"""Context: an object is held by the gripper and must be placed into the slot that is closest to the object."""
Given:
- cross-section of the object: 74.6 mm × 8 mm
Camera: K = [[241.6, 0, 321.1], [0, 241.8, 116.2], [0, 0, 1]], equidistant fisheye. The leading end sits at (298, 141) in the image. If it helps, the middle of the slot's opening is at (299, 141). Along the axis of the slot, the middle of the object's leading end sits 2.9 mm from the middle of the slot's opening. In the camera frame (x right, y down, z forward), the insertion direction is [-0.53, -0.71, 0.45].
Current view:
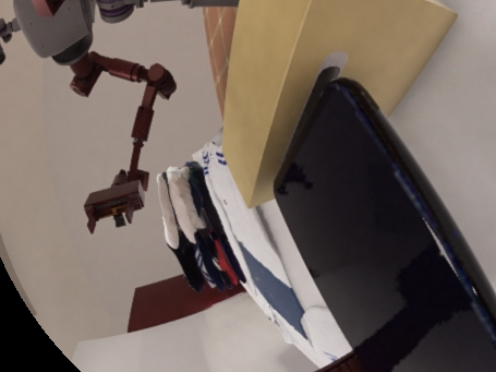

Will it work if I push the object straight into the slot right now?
No. Swing the object's back end 6.2° right, pivoting on its leading end. Roll it 2.4° counterclockwise, as seen from its back end. Shift the object 6.1 mm away from the camera. Then guide it straight in.
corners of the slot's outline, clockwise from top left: (321, 67), (343, 65), (287, 181), (272, 186)
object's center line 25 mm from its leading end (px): (328, 200)
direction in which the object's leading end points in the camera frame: [-0.44, -0.76, 0.49]
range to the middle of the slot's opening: 9.8 cm
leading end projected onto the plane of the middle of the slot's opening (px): (295, 135)
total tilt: 6.4°
